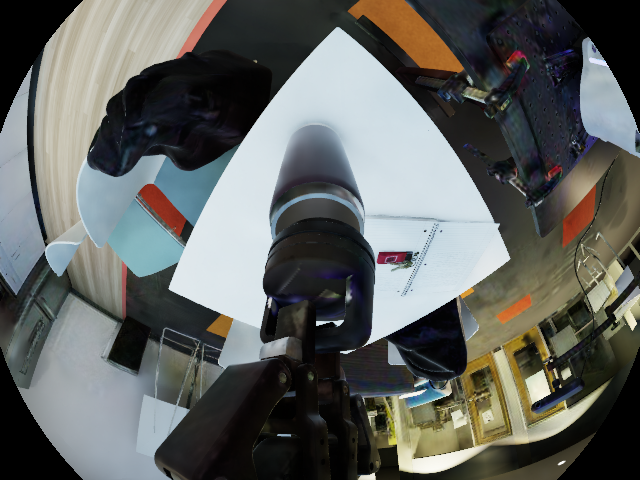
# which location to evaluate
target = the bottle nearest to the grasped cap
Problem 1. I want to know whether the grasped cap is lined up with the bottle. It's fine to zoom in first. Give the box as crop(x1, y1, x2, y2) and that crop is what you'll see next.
crop(260, 170, 430, 340)
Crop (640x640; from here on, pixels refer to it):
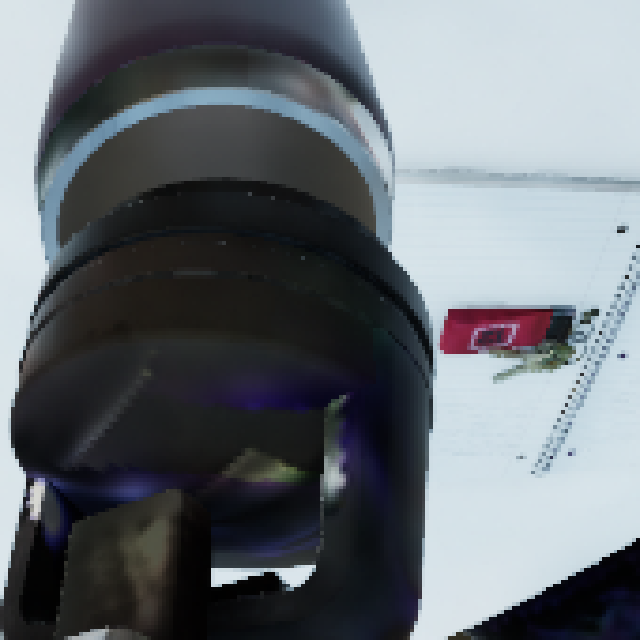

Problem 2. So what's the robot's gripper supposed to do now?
Swing the grasped cap's tail end 8.2° to the right, pivoting on its leading end. Shift the grasped cap 3.4 mm to the left and 0.7 mm nearer to the camera. Then guide it straight in.

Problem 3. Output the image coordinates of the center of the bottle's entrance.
(216, 241)

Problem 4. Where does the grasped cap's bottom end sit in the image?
(236, 316)

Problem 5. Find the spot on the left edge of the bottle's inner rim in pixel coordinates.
(57, 249)

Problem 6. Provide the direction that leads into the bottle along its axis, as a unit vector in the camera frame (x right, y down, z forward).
[-0.03, -0.67, 0.75]

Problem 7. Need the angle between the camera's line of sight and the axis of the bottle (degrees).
40.3°

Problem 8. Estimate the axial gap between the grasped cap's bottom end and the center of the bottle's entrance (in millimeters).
22.6 mm

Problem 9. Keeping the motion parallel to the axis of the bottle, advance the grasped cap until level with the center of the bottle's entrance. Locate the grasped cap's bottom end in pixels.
(232, 242)

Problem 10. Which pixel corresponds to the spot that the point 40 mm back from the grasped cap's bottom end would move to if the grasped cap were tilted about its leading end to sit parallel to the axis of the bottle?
(246, 483)

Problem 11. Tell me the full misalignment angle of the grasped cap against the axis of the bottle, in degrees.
8.3°

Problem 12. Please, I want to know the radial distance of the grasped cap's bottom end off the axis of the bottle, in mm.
3.4 mm
